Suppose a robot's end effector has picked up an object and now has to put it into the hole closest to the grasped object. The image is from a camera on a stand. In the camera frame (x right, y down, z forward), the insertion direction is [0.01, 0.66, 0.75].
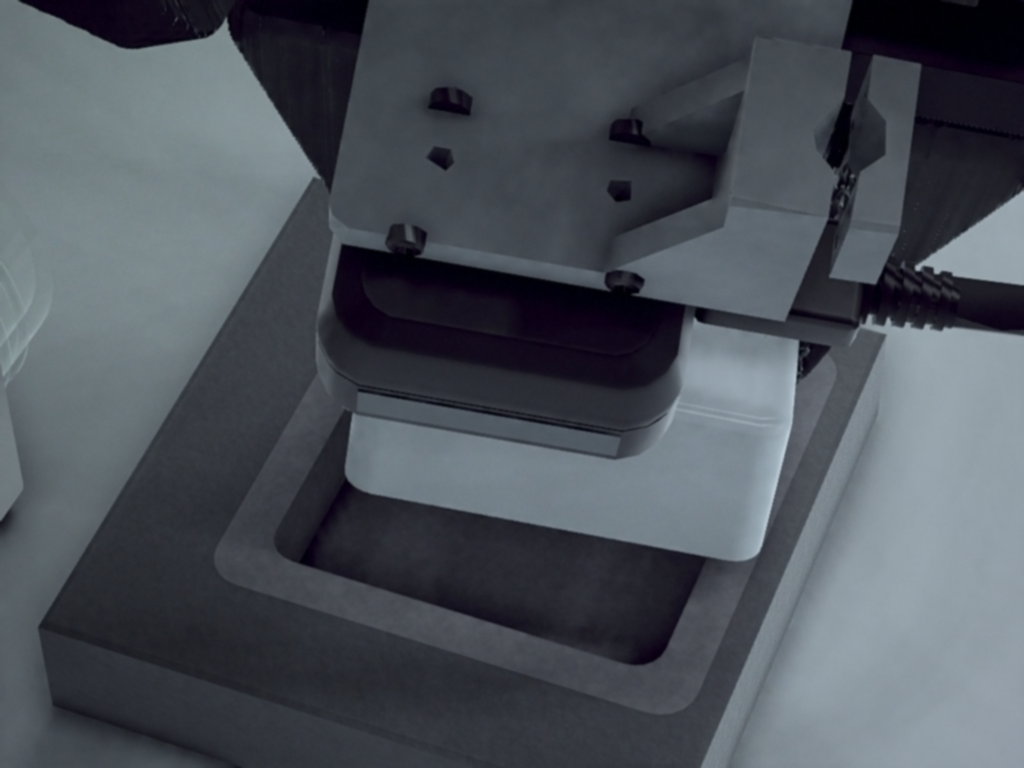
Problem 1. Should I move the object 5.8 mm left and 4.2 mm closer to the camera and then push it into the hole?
Not yet. Swing the object's upper end 8 deg left and 10 deg closer to the camera, pivoting on its bottom. Roll it 14 deg clockwise, as seen from its upper end. Then make that move, and guide it straight in.
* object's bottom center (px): [571, 399]
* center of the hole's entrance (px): [532, 461]
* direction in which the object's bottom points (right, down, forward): [-0.14, 0.78, 0.61]
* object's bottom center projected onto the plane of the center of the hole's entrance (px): [571, 439]
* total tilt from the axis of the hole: 13 deg
